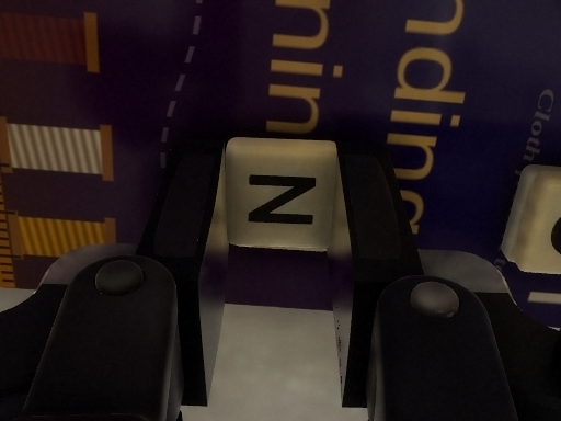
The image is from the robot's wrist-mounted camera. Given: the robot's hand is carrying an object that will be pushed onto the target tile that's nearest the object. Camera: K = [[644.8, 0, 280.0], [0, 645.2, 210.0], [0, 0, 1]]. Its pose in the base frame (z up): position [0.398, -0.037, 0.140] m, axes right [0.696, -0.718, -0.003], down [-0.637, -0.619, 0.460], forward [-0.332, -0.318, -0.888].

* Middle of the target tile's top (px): (284, 206)
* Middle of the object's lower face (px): (281, 189)
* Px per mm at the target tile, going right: 5.5
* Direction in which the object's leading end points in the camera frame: [0.01, -0.47, 0.88]
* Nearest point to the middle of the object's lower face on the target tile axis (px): (284, 213)
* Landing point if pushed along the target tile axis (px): (281, 182)

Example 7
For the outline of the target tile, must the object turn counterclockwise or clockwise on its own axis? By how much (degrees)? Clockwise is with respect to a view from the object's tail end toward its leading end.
1.9° clockwise

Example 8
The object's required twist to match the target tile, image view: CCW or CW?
CW

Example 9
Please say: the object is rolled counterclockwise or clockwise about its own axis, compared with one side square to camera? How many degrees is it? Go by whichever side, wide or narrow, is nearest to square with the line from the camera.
1.9° clockwise

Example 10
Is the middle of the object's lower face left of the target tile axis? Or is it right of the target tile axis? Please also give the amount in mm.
0.6 mm left

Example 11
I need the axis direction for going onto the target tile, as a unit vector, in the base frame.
[0.00, 0.00, -1.00]

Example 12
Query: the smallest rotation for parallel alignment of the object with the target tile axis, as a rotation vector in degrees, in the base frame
[0, 0, 0]

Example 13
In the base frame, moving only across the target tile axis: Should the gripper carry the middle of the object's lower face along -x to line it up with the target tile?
Yes

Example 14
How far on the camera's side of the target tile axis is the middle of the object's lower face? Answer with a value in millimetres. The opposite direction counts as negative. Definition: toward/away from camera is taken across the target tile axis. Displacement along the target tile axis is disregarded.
4.7

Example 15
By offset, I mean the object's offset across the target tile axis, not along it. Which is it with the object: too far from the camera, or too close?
Too close to the camera, 4.7 mm.

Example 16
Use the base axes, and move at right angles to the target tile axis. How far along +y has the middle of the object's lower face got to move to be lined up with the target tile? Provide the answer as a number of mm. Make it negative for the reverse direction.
-3.7

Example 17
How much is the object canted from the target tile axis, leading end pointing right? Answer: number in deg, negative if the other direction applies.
0.1
